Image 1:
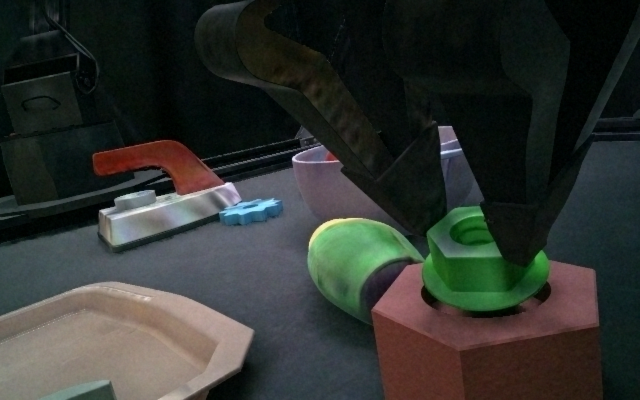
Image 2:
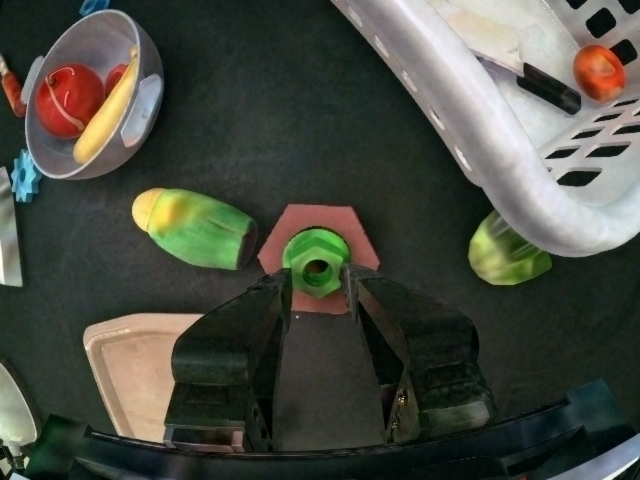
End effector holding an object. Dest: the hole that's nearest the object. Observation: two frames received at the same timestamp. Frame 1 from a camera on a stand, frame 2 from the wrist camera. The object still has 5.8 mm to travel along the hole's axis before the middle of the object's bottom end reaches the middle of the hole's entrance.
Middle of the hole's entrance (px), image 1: (483, 288)
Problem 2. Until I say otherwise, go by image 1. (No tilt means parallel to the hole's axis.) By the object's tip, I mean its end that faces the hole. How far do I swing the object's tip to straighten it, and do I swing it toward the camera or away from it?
17°, toward the camera
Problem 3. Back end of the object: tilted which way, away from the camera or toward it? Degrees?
Toward the camera, 17°
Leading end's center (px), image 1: (482, 269)
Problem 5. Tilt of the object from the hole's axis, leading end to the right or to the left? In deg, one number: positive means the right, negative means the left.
2
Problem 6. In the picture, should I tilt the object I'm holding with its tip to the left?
Yes
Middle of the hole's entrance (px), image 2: (317, 260)
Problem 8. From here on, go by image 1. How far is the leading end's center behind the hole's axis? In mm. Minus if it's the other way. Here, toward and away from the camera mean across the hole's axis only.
-0.2
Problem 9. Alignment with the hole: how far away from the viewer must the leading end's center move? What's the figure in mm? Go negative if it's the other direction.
0.2
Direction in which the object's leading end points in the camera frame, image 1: [0.28, 0.84, 0.46]
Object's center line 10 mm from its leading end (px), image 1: (478, 239)
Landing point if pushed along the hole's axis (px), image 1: (484, 288)
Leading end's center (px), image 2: (316, 261)
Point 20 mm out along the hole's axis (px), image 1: (475, 219)
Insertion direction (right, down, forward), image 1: [0.17, 0.96, 0.21]
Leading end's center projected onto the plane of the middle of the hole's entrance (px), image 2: (318, 259)
